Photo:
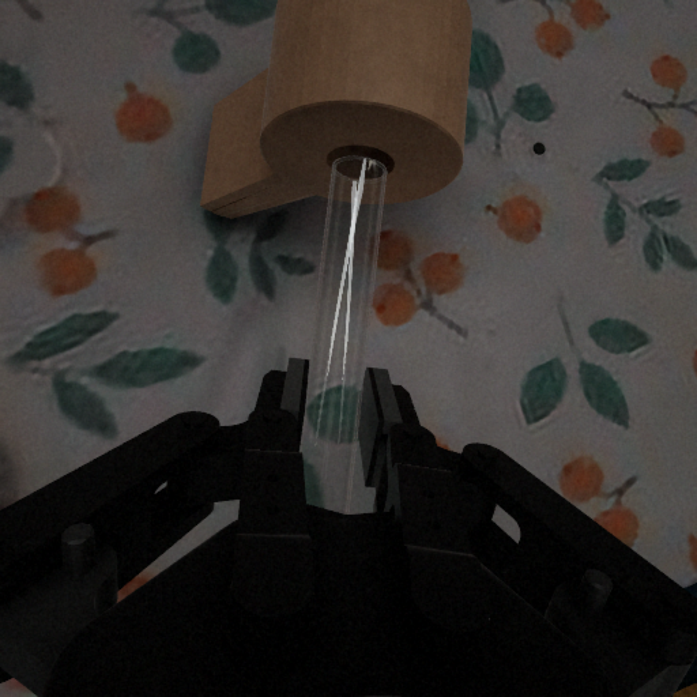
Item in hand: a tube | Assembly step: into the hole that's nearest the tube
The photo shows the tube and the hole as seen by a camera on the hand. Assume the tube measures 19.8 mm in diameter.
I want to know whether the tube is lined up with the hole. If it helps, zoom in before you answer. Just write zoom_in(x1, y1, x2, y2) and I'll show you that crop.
zoom_in(250, 80, 540, 370)
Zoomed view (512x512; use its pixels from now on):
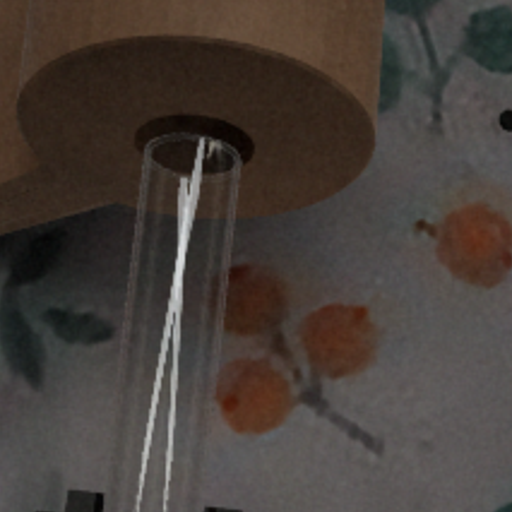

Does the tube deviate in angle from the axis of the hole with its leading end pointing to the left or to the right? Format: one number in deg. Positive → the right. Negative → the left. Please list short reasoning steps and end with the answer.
Leading end at [192, 156]
50 mm back along its center line: [164, 399]
If it were straight, that would be at [169, 399]
The difference has a component of 5.1 px to the left
At about 5.15 px/mm, that's 5.1 / 5.15 = 1.0 mm
Its tail end leans asin(1.0 / 50) = 1° that way, so its leading end points to the right
So: +1

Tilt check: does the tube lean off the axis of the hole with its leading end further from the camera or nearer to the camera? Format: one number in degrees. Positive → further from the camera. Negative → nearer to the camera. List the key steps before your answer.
If it were straight, the tube would be seen about 63° from end-on
It's seen about 65° from end-on
Its tail end leans 65 - 63 = 2° further from the camera, so its leading end points nearer to the camera
So: -2

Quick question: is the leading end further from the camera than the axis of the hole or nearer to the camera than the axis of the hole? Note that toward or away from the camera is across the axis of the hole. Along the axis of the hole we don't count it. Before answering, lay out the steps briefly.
Leading end at [192, 156], hole at [194, 146]
Gap along the axis ≈ 1.2 mm
Pushed straight in, it lands at [193, 150]
Its miss has a component of 4.1 px further from the camera
Scale that way ≈ 2.42 px/mm
Offset = 4.1 / 2.42 = 1.7 mm
So: Further

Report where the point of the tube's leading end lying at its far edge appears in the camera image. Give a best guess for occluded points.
[190, 177]

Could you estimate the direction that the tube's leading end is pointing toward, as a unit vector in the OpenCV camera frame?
[0.11, -0.99, 0.11]
